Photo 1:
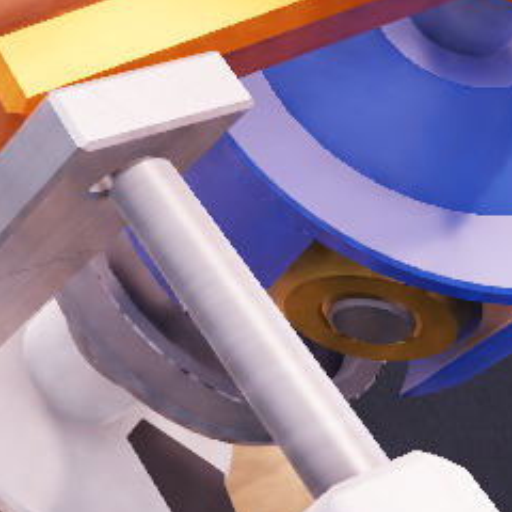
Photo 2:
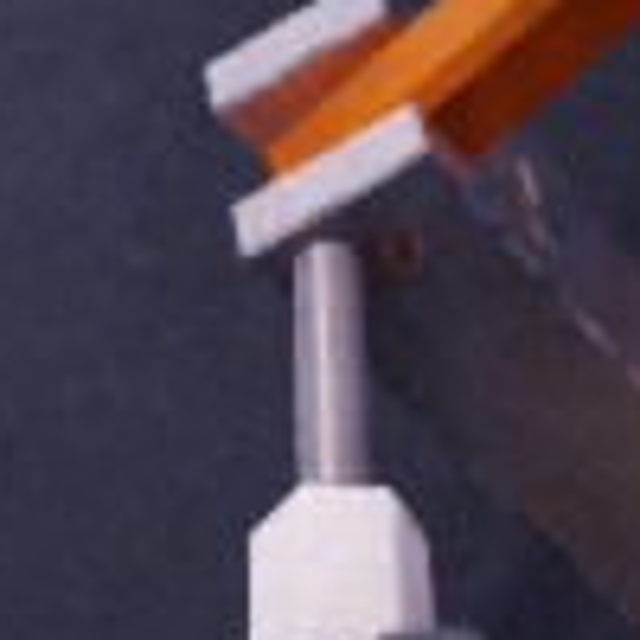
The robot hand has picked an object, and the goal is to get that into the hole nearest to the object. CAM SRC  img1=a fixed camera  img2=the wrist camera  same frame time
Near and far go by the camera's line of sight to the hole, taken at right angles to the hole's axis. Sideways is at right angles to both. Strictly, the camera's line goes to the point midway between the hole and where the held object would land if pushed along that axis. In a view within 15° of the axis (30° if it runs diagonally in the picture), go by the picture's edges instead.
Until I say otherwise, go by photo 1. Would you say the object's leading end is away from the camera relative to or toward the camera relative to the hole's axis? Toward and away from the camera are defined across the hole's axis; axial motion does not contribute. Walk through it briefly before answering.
Photo 1: leading end at (134, 172), hole at (121, 177)
Photo 2: leading end at (327, 259), hole at (386, 257)
Let g be the gap along the axis, d the offset away from photo 1's camera, and s the offset to the right in photo 1
s ≈ 1.3 mm
In photo 1 it looks 0.1 mm out along the axis: 0.97 g + 0.24 d = 0.1
In photo 2 it looks -5.2 mm across the axis (right is positive): 0.87 d + 0.5 s = -5.2
Solving: g = 1.8 mm, d = -6.7 mm
=> Toward
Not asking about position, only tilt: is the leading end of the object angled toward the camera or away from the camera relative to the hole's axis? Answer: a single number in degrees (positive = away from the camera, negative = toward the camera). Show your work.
If it were straight, the object would be seen about 76° from end-on
It's seen about 65° from end-on
Its rear end leans 76 - 65 = 11° toward the camera, so its leading end points away from the camera
=> +11
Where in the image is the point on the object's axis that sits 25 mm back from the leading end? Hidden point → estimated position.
(334, 455)
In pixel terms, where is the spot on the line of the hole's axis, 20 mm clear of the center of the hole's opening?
(256, 396)
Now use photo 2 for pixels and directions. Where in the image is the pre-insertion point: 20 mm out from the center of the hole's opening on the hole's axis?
(436, 457)
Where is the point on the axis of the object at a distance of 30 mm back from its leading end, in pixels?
(338, 559)
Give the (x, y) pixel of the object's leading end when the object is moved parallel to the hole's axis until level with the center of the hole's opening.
(323, 242)
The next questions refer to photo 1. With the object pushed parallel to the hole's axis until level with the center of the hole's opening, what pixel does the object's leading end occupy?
(123, 154)
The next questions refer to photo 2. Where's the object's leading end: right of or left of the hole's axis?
Left
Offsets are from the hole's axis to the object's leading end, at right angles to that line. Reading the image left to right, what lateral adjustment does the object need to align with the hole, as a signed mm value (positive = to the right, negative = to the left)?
+5.2 mm
